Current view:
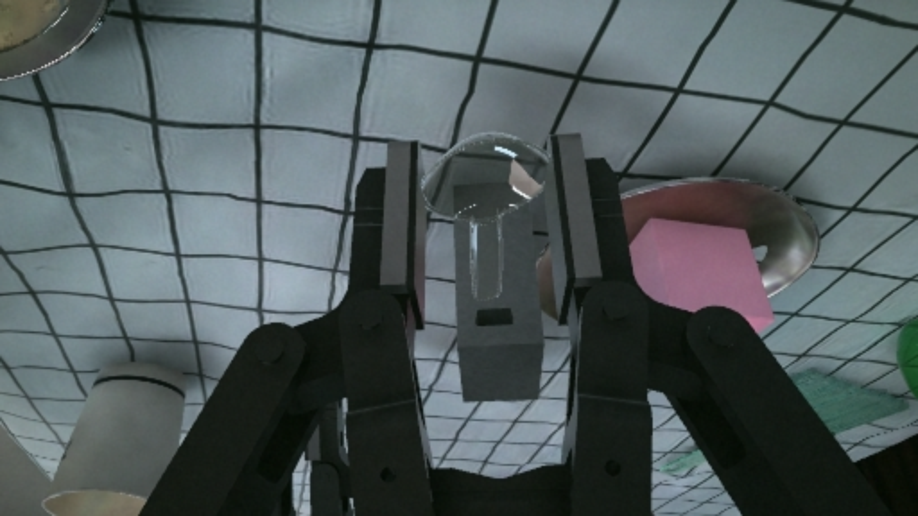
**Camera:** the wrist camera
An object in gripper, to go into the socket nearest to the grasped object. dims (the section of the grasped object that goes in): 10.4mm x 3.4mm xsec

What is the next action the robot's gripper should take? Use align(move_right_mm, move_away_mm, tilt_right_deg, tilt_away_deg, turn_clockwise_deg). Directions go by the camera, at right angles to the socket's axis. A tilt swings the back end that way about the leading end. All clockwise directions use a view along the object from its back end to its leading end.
align(2.6, -5.8, 0, 15, 8)
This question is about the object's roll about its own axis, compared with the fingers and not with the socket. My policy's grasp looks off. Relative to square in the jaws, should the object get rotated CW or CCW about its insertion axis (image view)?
CW
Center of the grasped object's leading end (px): [486, 296]
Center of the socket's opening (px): [494, 317]
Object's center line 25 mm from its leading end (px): [486, 277]
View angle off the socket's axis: 29 degrees
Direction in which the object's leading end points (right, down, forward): [0.04, 0.32, 0.95]
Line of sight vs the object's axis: 16 degrees
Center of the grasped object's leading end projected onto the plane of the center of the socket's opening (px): [487, 304]
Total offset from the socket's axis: 6.4 mm
